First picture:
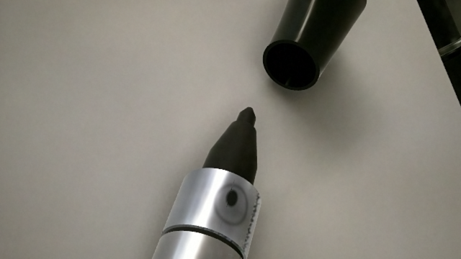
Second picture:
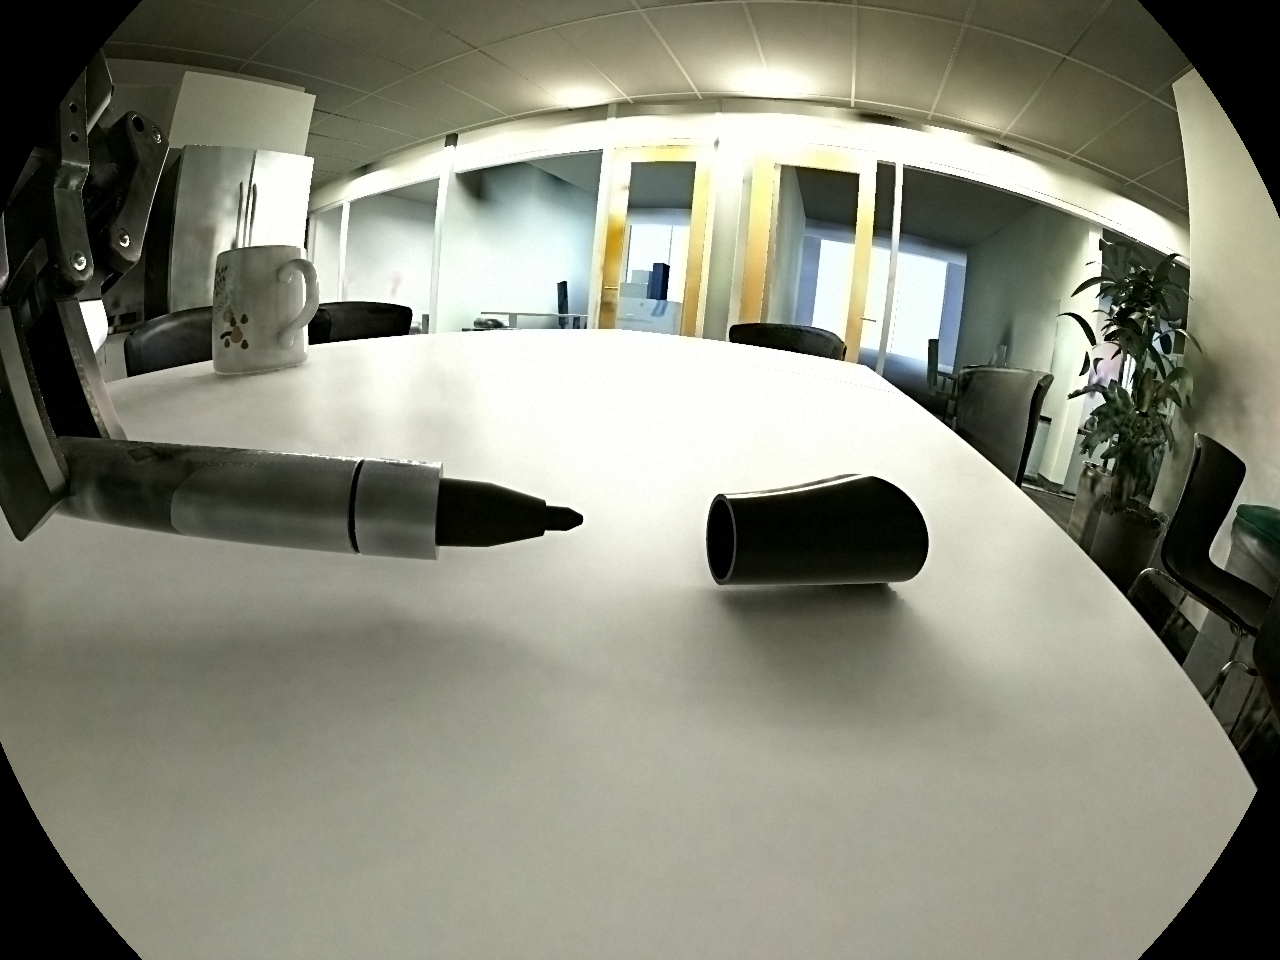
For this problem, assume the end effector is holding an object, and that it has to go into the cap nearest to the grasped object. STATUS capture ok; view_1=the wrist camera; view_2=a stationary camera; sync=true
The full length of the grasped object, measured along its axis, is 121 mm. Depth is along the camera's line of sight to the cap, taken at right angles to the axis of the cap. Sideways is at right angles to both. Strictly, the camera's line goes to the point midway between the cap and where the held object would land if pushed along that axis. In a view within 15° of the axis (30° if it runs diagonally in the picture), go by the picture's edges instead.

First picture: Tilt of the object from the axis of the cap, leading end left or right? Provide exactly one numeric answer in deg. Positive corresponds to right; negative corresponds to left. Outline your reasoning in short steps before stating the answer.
Leading end at x=249, y=108
30 mm back along its center line: x=212, y=221
If it were straight, that would be at x=183, y=209
The difference has a component of 30.8 px right
At about 5.46 px/mm, that's 30.8 / 5.46 = 5.6 mm
Its tail end leans asin(5.6 / 30) = 11° that way, so its leading end points left
So: -11
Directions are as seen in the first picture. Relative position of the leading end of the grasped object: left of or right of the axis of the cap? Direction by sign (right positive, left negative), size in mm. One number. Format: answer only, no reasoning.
-2.6
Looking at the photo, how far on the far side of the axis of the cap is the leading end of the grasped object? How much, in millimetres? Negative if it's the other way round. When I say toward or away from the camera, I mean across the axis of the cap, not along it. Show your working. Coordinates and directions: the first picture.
The first picture: leading end at x=249, y=108, cap at x=290, y=65
The second picture: leading end at x=583, y=519, cap at x=720, y=539
Let g be the gap along the axis, d the offset away from the first picture's camera, and s the offset to the right in the first picture
s ≈ -2.6 mm
In the first picture it looks 12.6 mm out along the axis: 0.66 g + 0.75 d + 0.01 s = 12.6
In the second picture it looks 22.4 mm out along the axis: 0.95 g + 0.03 d - 0.32 s = 22.4
Solving: g = 22.8 mm, d = -3.2 mm
So: -3.2
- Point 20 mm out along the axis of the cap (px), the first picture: x=259, y=114
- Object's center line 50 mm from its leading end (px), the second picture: x=287, y=499
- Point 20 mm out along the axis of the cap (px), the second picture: x=601, y=540
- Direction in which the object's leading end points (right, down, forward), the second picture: [0.94, 0.07, 0.34]
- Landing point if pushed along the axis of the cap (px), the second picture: x=715, y=520
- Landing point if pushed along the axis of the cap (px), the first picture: x=287, y=52
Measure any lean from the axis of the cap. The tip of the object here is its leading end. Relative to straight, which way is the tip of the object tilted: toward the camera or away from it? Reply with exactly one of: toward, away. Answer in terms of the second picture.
away
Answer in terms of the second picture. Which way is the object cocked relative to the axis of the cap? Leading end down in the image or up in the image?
Down
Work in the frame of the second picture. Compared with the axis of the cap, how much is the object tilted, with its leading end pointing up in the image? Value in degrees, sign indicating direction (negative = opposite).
-2
